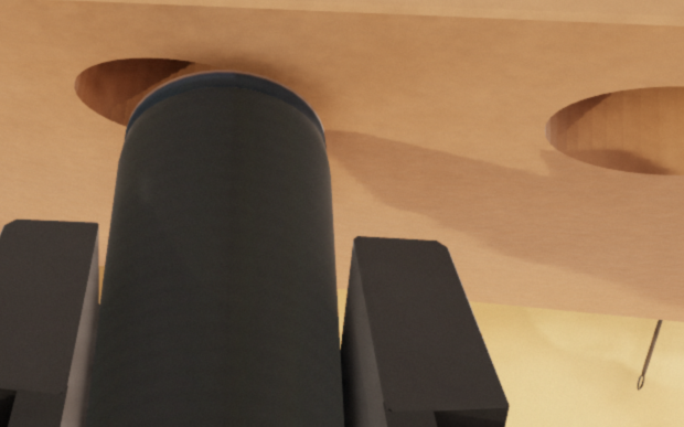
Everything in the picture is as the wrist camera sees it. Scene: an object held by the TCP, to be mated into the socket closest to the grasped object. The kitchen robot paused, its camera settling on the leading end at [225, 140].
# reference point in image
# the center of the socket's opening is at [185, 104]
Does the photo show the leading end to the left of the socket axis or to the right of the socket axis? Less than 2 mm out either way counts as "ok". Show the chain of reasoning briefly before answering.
Leading end at [225, 140], socket at [185, 104]
Gap along the axis ≈ 5.1 mm
Pushed straight in, it lands at [232, 93]
Its miss has a component of 44.3 px right
Scale that way ≈ 9.82 px/mm
Offset = 44.3 / 9.82 = 4.5 mm
Final answer: right
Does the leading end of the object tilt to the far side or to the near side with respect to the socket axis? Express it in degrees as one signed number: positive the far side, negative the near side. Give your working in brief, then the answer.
If it were straight, the object would be seen about 71° from end-on
It's seen about 48° from end-on
Its rear end leans 71 - 48 = 23° to the near side, so its leading end points to the far side
Final answer: 23
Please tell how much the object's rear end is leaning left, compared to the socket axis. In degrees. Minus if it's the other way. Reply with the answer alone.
-4
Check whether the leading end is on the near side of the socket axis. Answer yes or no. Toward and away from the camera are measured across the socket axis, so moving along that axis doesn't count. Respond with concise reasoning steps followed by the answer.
Leading end at [225, 140], socket at [185, 104]
Gap along the axis ≈ 5.1 mm
Pushed straight in, it lands at [232, 93]
Its miss has a component of 18.6 px to the near side
Scale that way ≈ 3.52 px/mm
Offset = 18.6 / 3.52 = 5.3 mm
Final answer: yes
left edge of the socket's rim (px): [74, 87]
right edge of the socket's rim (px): [296, 121]
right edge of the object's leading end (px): [324, 150]
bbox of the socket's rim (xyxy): [74, 58, 297, 144]
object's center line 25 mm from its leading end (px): [216, 368]
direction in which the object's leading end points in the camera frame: [0.03, -0.70, 0.72]
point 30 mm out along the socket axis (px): [138, 401]
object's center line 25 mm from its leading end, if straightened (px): [187, 404]
